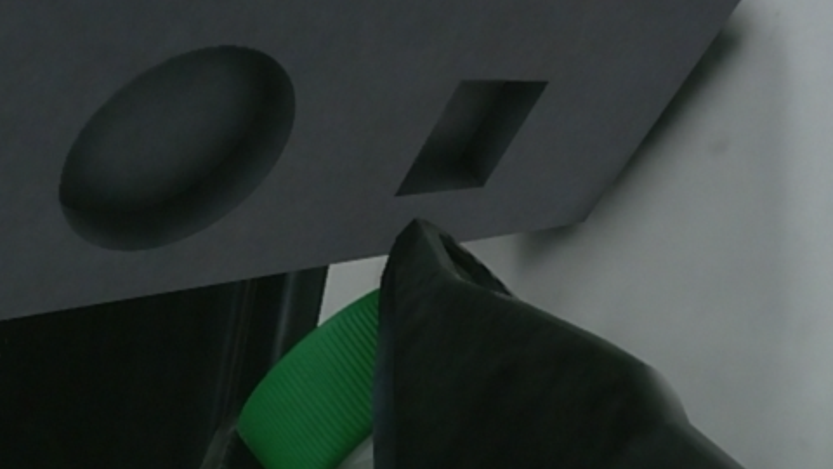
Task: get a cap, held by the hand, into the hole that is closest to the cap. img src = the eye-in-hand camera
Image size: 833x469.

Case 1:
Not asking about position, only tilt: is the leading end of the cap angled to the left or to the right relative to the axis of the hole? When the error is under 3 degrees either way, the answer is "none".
none
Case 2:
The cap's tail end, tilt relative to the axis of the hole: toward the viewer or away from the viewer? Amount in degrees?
Away, 7 degrees
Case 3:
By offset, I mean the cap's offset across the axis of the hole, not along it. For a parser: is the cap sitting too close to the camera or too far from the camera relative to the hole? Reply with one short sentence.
It is too far from the camera.
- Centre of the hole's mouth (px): (184, 154)
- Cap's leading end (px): (340, 358)
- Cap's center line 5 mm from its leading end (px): (365, 389)
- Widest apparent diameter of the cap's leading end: 249 px
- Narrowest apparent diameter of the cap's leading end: 72 px
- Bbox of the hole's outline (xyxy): [59, 45, 295, 250]
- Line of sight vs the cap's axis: 73 degrees
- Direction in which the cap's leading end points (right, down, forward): [-0.63, -0.73, 0.27]
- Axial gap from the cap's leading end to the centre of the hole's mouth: 34.4 mm
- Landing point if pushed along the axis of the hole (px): (193, 174)
